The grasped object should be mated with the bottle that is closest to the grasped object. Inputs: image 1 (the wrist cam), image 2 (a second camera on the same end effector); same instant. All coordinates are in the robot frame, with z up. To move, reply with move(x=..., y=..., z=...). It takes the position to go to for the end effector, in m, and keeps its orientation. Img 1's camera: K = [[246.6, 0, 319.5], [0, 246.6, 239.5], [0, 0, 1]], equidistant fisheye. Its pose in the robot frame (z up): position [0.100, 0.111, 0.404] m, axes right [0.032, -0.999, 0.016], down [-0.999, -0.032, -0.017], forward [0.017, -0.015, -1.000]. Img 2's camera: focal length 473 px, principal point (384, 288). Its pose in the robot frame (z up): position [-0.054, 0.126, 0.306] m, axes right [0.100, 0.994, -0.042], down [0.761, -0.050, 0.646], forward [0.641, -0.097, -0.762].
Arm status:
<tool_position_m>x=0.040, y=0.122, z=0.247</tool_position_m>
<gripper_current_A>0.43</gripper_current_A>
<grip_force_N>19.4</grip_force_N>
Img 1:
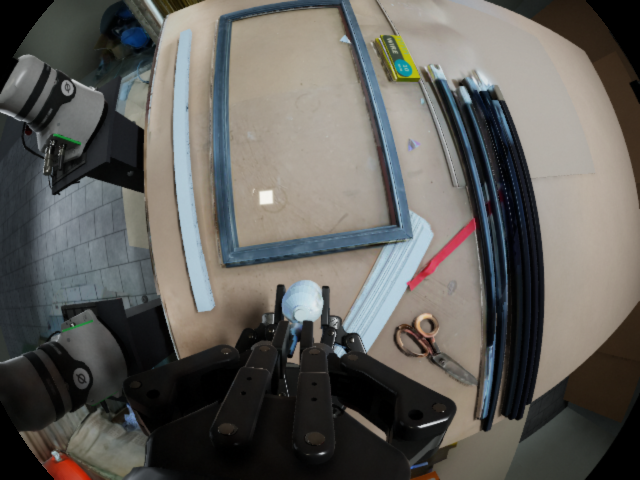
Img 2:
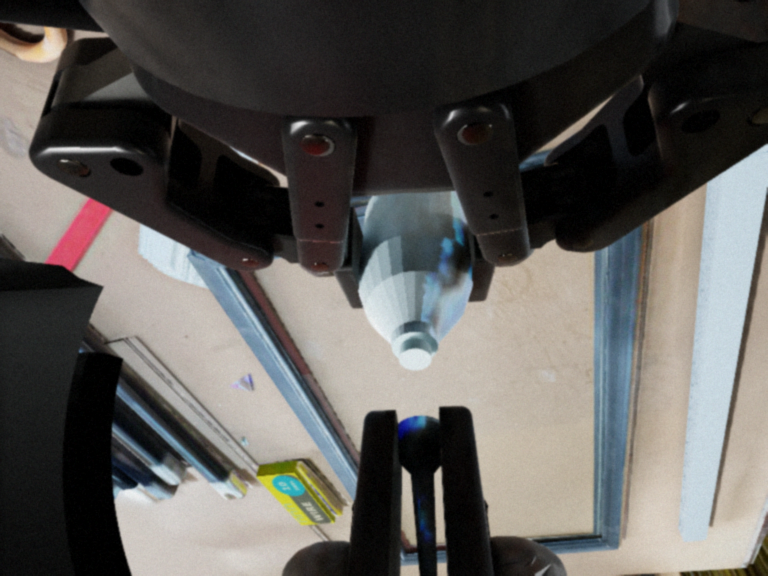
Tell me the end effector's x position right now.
0.040
